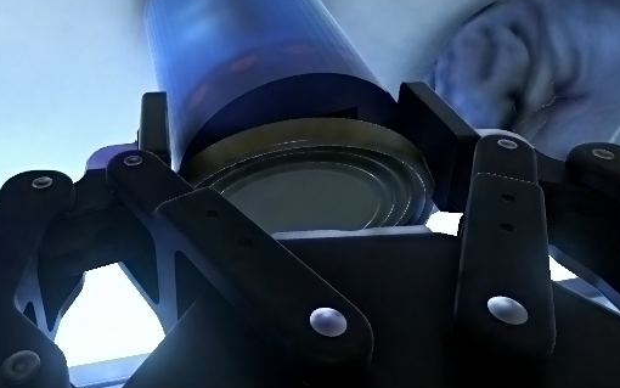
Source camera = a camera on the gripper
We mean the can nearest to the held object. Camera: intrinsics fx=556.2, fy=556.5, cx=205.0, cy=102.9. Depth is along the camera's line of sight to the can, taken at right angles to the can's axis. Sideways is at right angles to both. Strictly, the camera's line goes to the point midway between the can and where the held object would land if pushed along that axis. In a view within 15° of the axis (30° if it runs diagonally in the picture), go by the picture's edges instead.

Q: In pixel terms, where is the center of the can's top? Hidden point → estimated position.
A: [294, 171]

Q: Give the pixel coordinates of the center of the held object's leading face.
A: [292, 204]

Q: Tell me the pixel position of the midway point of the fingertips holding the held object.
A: [277, 104]

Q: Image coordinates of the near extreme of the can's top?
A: [260, 86]

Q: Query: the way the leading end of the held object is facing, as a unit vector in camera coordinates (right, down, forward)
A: [-0.07, -0.73, 0.68]

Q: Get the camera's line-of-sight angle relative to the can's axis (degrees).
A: 49 deg

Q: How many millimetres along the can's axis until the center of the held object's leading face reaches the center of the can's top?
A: 15 mm

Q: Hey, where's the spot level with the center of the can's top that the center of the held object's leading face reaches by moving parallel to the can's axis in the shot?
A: [278, 167]

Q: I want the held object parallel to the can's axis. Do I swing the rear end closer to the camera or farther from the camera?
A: Closer

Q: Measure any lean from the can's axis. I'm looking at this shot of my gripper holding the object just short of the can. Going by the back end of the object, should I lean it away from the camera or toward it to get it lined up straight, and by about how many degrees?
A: Toward the camera, 6°

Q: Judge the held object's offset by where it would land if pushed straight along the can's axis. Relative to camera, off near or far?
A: Near

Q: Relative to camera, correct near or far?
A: Far

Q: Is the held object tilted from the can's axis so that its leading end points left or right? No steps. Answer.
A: Right

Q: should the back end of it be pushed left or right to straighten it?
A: right
